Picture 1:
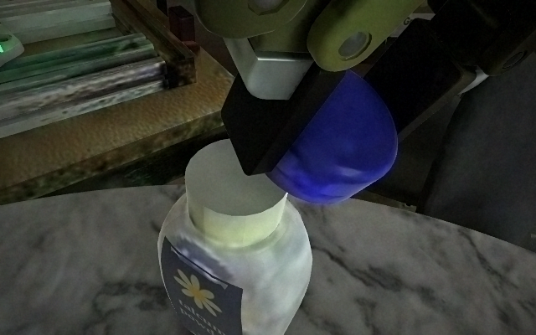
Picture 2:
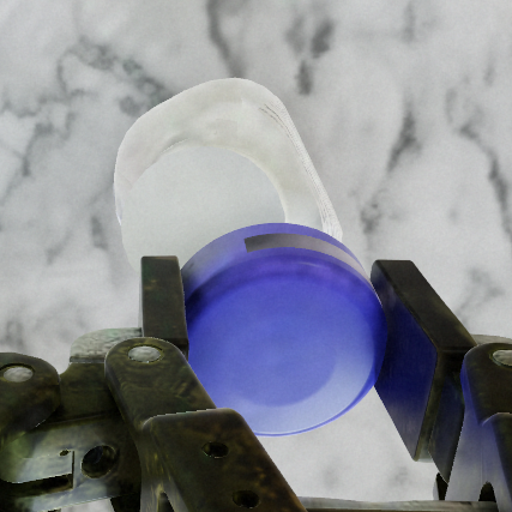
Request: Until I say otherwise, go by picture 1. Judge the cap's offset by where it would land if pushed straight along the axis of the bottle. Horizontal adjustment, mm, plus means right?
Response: -20.9 mm
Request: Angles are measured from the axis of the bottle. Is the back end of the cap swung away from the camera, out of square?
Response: No
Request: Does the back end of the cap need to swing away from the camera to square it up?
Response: Yes
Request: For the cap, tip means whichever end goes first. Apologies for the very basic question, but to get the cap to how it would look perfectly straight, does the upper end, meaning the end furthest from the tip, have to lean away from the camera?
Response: Yes
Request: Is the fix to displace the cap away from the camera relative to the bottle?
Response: Yes
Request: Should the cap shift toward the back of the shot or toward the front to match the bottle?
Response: Toward the back
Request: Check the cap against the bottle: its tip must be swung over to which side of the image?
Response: Right
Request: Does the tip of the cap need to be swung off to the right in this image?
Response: Yes.
